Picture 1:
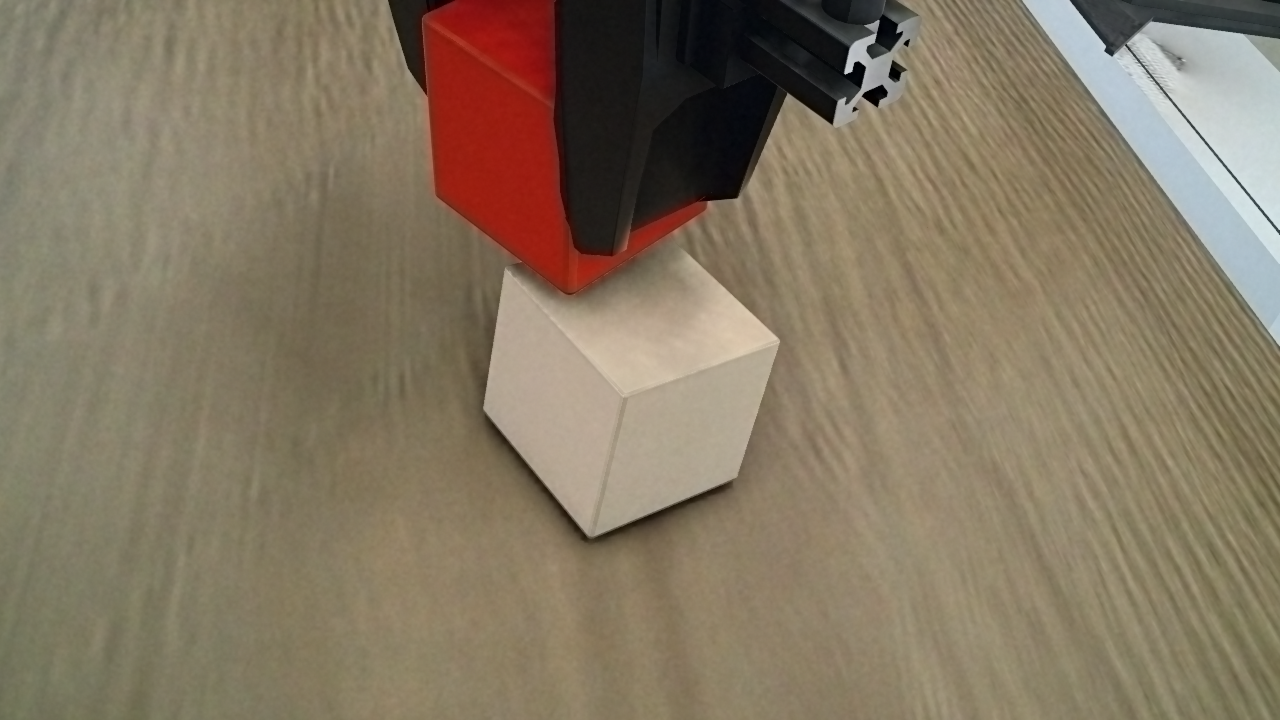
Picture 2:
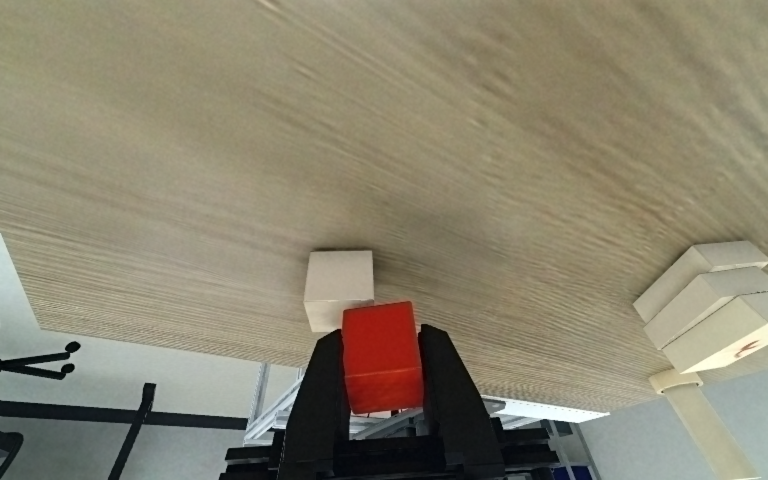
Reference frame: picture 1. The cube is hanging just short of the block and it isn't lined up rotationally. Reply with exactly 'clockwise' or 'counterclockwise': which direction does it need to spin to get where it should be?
clockwise
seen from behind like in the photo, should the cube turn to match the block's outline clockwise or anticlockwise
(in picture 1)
clockwise
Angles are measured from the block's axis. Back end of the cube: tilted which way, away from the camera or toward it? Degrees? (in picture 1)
Toward the camera, 7.9°
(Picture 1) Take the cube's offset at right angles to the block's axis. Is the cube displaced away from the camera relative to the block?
Yes
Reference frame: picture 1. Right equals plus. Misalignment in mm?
-13 mm
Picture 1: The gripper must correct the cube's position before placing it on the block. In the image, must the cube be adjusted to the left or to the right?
To the right
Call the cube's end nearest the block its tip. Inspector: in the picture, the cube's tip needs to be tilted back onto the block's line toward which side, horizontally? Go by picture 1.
Left
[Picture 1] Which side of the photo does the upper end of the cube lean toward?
The left.
